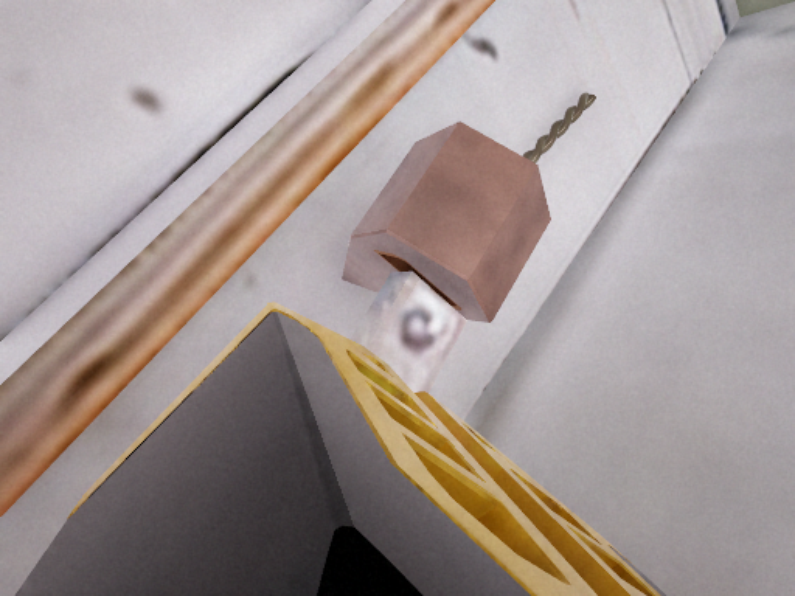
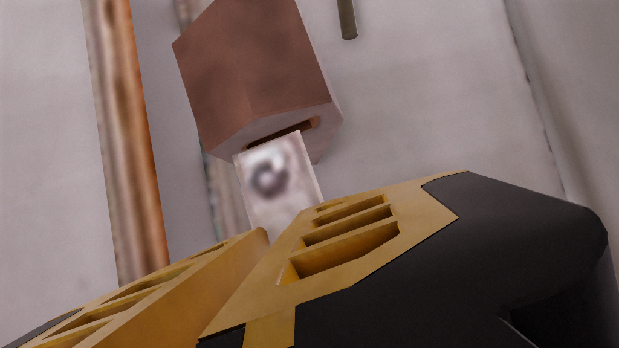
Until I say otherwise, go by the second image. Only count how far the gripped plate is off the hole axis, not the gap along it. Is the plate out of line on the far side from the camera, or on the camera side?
On the camera side, 10.7 mm.
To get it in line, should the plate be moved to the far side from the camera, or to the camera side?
To the far side from the camera, 10.7 mm.
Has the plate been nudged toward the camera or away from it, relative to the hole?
Toward it
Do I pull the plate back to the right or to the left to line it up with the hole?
right
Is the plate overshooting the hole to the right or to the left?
left
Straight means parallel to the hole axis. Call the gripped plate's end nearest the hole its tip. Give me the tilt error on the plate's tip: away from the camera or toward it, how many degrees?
Away from the camera, 4°
